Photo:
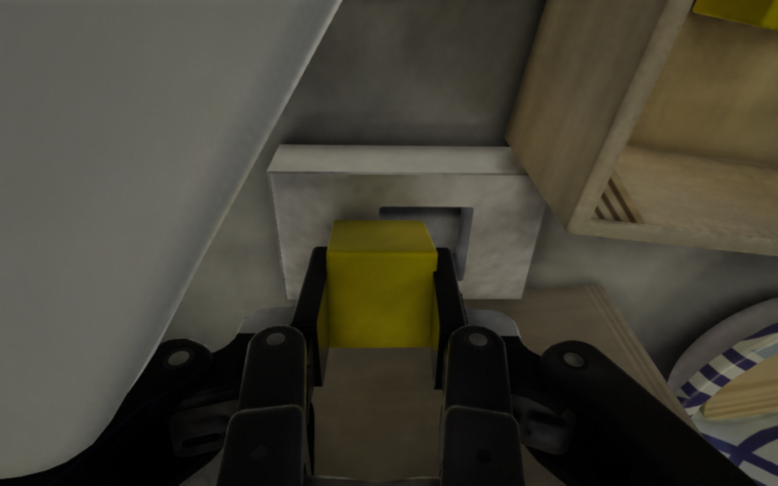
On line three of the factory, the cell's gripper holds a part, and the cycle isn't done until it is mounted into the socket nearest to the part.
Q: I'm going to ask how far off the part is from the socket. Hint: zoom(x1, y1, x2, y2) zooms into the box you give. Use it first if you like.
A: zoom(190, 116, 560, 486)
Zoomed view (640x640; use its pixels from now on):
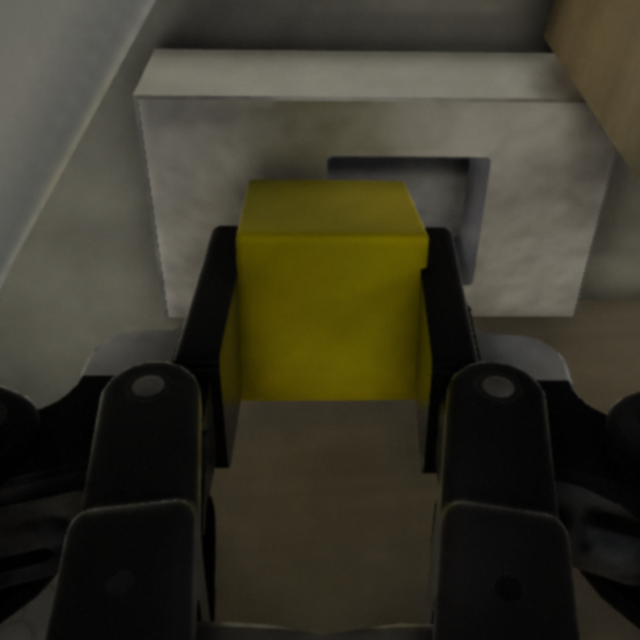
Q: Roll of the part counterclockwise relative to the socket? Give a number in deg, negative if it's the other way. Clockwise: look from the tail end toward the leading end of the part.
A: -1
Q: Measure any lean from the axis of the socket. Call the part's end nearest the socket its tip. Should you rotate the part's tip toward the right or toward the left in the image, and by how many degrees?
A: Toward the right, 3°
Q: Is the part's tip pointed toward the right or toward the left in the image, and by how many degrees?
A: Toward the left, 3°
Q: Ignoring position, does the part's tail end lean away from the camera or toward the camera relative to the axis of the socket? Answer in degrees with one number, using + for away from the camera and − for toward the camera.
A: -14
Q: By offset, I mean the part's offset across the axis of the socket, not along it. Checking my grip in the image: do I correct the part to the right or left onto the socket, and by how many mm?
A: Right, 16.2 mm
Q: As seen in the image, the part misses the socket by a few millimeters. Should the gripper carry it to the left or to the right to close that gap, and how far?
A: To the right, 16.2 mm
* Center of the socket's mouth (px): (404, 224)
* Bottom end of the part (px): (325, 251)
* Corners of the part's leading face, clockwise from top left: (247, 177), (405, 179), (397, 320), (249, 320)
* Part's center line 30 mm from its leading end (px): (331, 321)
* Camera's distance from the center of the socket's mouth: 15.6 cm
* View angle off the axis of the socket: 35°
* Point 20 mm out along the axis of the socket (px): (414, 287)
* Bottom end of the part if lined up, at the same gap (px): (407, 242)
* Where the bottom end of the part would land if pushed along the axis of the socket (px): (325, 234)
